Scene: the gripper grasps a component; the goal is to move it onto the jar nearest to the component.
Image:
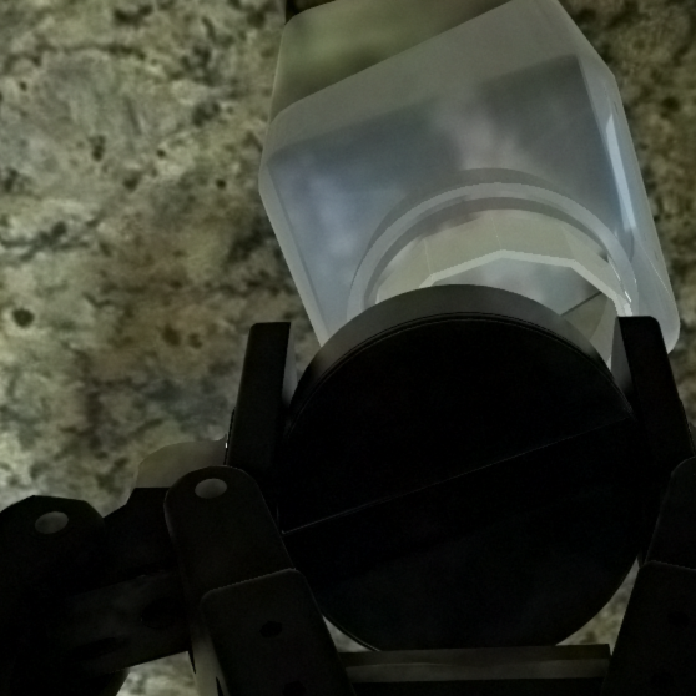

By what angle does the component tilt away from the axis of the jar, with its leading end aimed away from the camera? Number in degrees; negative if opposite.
10.0

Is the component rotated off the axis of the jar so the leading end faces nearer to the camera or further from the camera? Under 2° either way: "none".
further

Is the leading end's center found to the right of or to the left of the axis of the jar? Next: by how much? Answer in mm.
left, 10.7 mm

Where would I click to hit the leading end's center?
(456, 449)

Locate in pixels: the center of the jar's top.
(510, 379)

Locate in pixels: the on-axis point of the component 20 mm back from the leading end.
(465, 503)

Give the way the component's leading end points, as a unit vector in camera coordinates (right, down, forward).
[-0.09, -0.23, 0.97]

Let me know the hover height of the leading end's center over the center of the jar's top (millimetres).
18.6 mm

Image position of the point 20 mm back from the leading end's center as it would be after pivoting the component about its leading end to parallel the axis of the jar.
(469, 524)

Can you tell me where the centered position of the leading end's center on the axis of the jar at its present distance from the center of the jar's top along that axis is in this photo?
(525, 436)

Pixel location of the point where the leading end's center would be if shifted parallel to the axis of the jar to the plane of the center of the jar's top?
(447, 390)
